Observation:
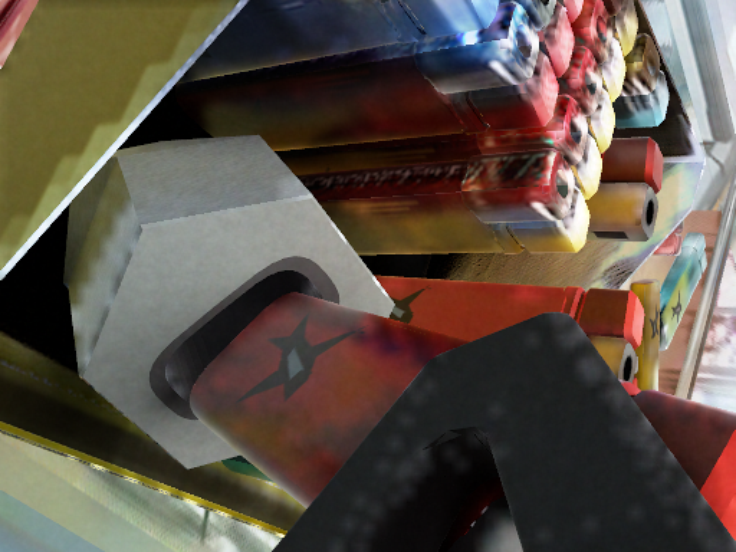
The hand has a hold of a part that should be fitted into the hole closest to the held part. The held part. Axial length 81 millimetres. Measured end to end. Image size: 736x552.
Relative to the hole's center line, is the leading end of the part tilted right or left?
left

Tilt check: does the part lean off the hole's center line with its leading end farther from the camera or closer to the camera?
farther
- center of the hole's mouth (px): (246, 340)
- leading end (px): (254, 358)
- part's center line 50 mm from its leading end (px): (444, 456)
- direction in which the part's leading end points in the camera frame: [-0.48, -0.10, 0.87]
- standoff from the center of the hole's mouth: 5.7 mm
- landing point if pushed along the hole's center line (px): (245, 340)
